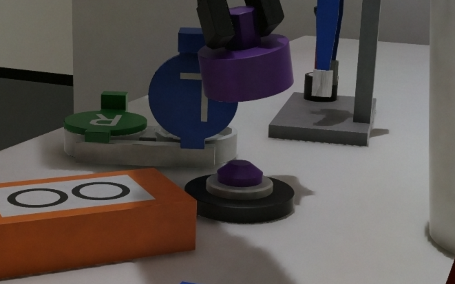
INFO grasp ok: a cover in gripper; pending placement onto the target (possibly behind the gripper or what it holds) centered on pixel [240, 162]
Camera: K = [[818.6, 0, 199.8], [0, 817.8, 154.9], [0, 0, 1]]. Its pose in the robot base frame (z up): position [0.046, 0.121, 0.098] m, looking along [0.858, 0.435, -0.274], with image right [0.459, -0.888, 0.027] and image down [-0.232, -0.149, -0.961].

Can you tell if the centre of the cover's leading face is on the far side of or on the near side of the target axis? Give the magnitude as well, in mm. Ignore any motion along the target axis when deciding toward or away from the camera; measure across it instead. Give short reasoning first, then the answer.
Bottom at [248, 87], target at [240, 162]
Gap along the axis ≈ 33.3 mm
Pushed straight on, it lands at [245, 163]
Its miss has a component of 0.5 px to the near side
Scale that way ≈ 0.65 px/mm
Offset = 0.5 / 0.65 = 0.8 mm
Final answer: Near side, 0.8 mm
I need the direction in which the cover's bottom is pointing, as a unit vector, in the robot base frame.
[0.17, -0.11, -0.98]
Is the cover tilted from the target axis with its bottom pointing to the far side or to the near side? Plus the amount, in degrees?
Far side, 6 degrees
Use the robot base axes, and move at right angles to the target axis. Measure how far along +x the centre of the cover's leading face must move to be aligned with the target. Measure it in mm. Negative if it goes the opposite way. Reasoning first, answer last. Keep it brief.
Move right ≈ -2.2 mm, along [0.40, -0.92, 0.00]
Move to the far side ≈ 0.7 mm, along [0.92, 0.40, 0.00]
x: -2.2 × 0.4 + 0.7 × 0.92 = -0.2 mm
Final answer: -0.2
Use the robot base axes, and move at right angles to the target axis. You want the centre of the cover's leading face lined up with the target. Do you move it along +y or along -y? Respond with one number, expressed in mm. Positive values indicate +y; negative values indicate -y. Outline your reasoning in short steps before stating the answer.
Move right ≈ -2.2 mm, along [0.40, -0.92, 0.00]
Move to the far side ≈ 0.7 mm, along [0.92, 0.40, 0.00]
y: -2.2 × -0.92 + 0.7 × 0.4 = 2.3 mm
Final answer: 2.3
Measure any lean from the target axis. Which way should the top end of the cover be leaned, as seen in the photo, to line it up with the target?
Right
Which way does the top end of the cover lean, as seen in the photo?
Left
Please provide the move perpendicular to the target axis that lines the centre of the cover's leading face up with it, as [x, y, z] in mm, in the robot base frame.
[-0.2, 2.3, 0.0]
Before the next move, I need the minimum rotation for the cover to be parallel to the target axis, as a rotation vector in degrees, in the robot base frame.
[7, 10, 0]
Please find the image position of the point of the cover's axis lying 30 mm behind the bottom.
[239, 17]
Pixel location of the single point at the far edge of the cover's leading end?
[248, 74]
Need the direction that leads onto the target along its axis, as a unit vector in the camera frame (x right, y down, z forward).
[-0.03, 0.96, 0.27]
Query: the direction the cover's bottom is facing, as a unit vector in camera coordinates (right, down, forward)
[0.15, 0.92, 0.36]
